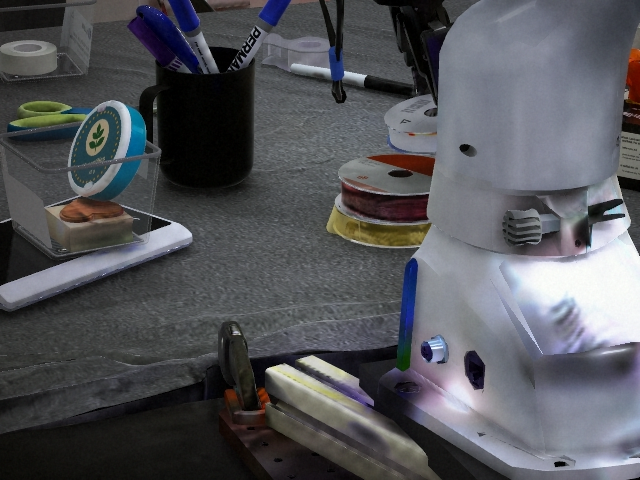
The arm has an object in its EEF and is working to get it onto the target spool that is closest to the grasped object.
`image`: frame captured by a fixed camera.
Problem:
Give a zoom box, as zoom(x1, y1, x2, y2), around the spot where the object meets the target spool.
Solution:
zoom(260, 0, 600, 340)
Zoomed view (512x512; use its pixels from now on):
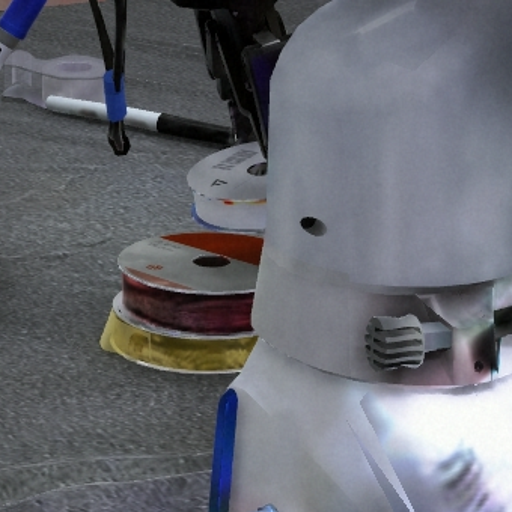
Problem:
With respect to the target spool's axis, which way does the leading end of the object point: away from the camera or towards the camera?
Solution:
Away
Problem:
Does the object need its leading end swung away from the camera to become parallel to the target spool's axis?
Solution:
No
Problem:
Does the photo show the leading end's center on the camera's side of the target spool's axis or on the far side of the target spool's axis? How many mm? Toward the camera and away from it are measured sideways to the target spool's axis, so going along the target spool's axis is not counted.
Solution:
Can't tell exactly from this view: probably between 9.0 mm to the camera's side and 2.0 mm to the far side. I'd look again from closer, or from another side.
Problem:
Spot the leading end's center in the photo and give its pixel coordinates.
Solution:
(269, 202)
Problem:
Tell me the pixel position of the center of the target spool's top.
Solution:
(211, 260)
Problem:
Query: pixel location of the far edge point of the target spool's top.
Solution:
(213, 230)
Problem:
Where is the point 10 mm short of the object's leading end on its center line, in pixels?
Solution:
(267, 184)
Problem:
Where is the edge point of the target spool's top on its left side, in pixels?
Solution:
(117, 258)
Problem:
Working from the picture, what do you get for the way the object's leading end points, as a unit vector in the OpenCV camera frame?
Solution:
[0.15, 0.90, 0.40]
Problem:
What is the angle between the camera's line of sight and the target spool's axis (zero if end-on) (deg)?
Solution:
71
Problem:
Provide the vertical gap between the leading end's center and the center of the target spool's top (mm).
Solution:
33.7
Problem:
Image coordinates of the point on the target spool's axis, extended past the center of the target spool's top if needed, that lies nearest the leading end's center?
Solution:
(212, 199)
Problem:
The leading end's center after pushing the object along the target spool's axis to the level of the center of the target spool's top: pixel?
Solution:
(268, 263)
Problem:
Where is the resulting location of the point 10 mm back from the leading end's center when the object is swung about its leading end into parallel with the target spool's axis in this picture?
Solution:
(270, 184)
